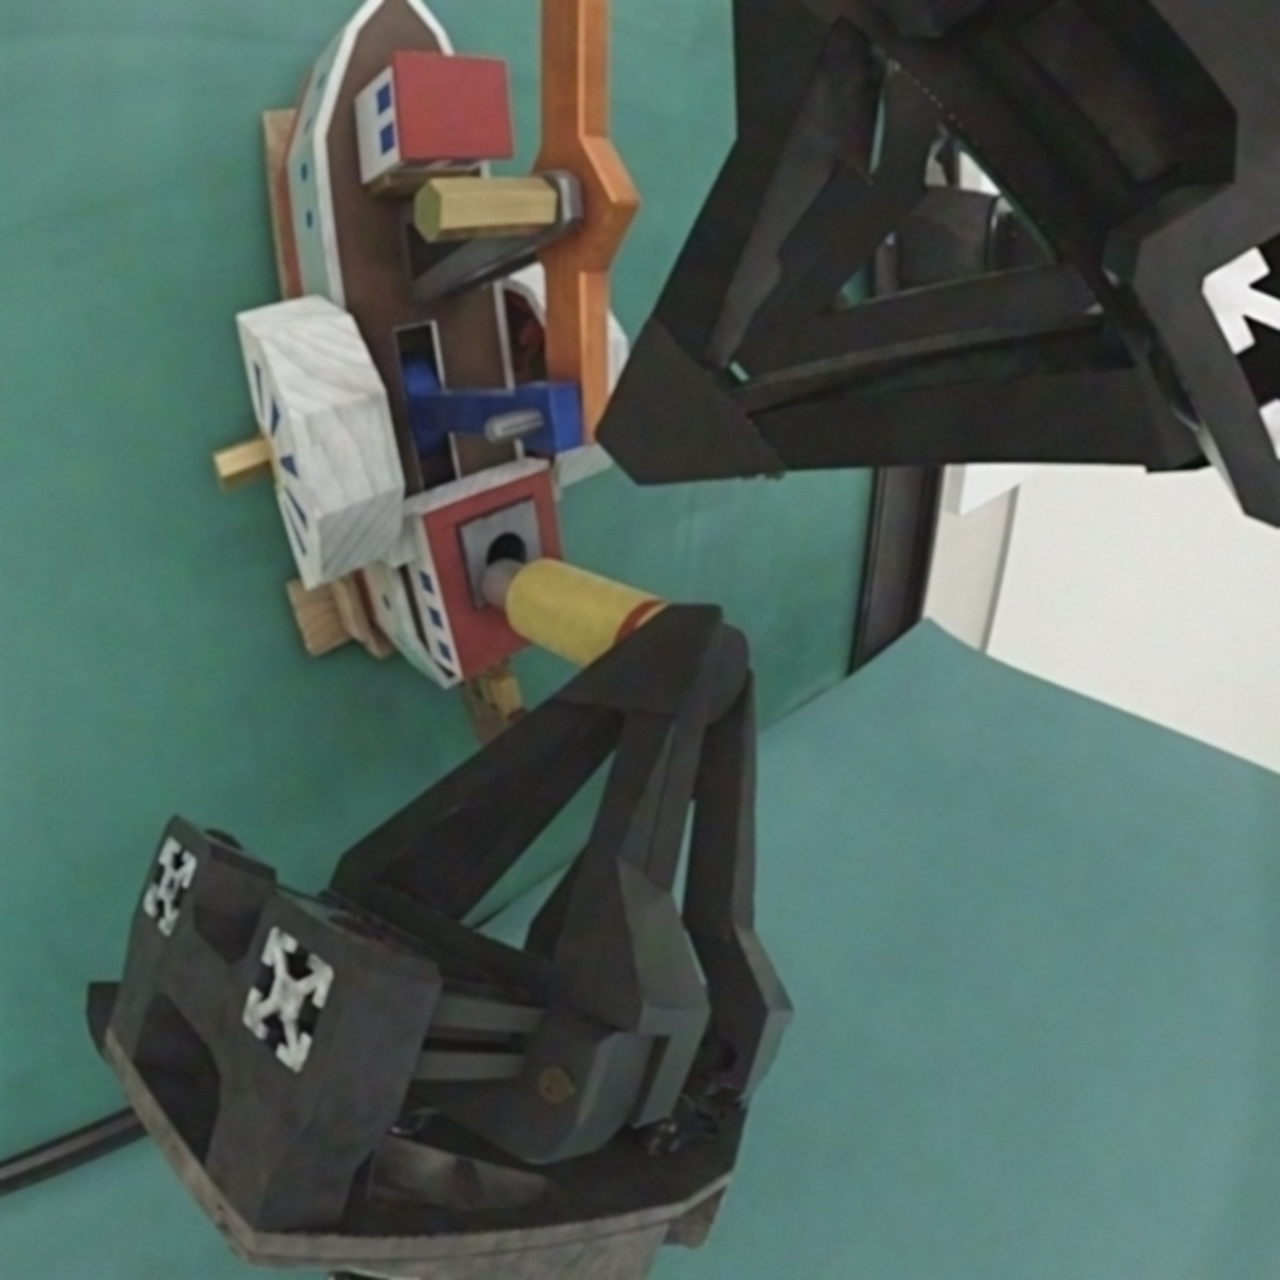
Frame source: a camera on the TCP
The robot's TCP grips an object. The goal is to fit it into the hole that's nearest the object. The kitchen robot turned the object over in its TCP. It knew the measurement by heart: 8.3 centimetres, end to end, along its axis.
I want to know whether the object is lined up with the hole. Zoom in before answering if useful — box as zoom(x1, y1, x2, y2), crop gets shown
zoom(440, 470, 620, 650)
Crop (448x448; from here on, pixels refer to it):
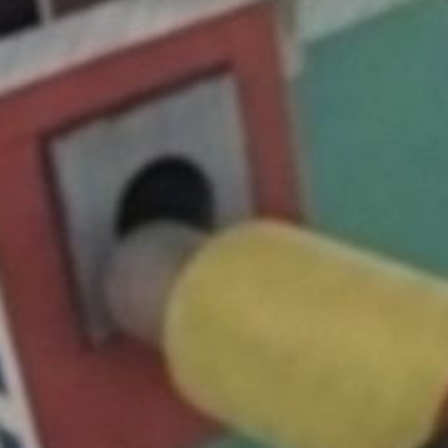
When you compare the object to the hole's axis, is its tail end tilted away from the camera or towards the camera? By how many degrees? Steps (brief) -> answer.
If it were straight, the object would be seen about 37° from end-on
It's seen about 36° from end-on
Its tail end leans 37 - 36 = 1° towards the camera, so its leading end points away from the camera
=> 1° towards
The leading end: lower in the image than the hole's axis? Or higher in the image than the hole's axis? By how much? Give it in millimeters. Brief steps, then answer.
Leading end at (144, 274), hole at (165, 215)
Gap along the axis ≈ 0.8 mm
Pushed straight in, it lands at (140, 272)
Its miss has a component of 62.5 px down in the image
Scale that way ≈ 8.42 px/mm
Offset = 62.5 / 8.42 = 7.4 mm
=> 7.4 mm lower
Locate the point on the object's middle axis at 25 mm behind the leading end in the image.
(270, 329)
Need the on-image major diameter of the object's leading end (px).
107
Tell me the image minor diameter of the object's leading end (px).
86
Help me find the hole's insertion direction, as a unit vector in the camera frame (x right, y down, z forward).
[-0.71, -0.31, 0.63]
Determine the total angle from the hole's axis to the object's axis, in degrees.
1
